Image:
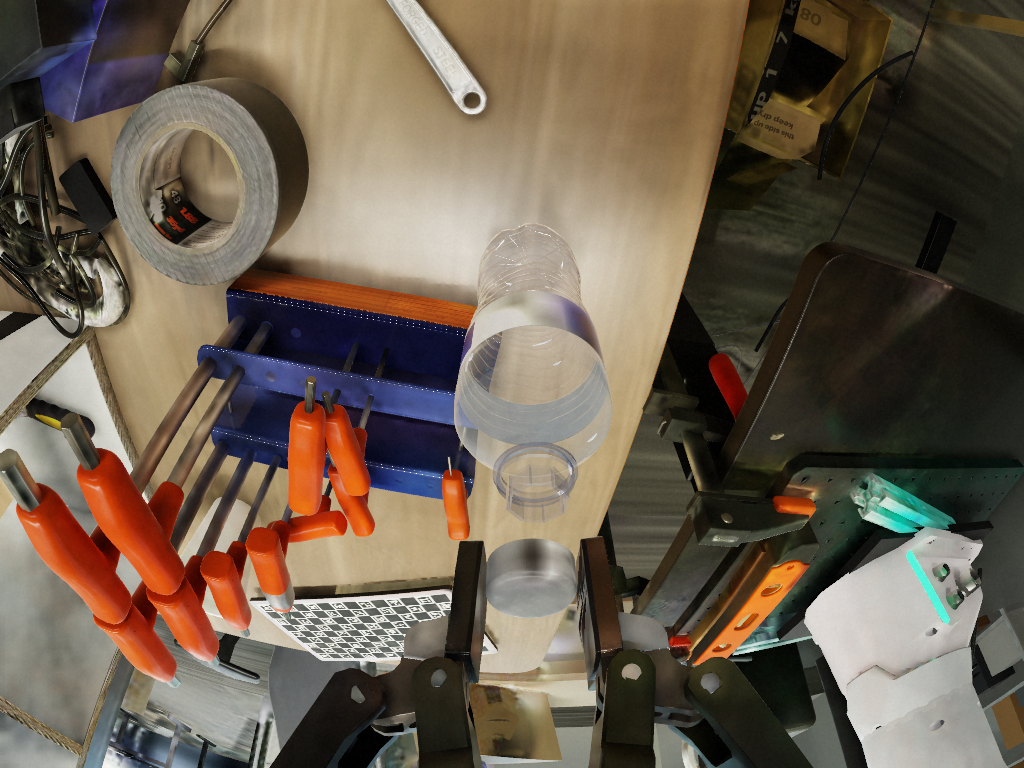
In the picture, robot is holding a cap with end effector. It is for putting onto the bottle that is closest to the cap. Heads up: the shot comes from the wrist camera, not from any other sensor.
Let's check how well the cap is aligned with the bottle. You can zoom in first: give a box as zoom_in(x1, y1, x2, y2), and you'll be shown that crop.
zoom_in(430, 400, 640, 610)
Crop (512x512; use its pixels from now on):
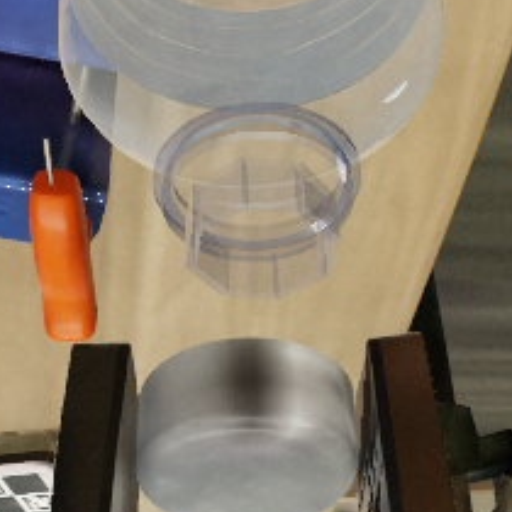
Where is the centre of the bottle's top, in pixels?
(262, 252)
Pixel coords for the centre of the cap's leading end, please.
(246, 402)
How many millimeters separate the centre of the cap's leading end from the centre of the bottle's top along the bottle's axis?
26 mm
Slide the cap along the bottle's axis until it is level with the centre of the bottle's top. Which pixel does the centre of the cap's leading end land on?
(240, 243)
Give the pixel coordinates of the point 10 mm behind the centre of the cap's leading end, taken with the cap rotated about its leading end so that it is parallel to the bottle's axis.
(249, 472)
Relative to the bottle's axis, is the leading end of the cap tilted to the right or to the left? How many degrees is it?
Right, 1°
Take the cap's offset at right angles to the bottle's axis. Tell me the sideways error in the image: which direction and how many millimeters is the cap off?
Left, 3 mm
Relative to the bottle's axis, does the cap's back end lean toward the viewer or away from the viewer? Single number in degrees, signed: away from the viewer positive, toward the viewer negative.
-1
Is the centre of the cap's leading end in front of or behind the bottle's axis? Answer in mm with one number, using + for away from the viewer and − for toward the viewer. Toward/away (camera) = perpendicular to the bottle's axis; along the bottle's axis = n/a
-2
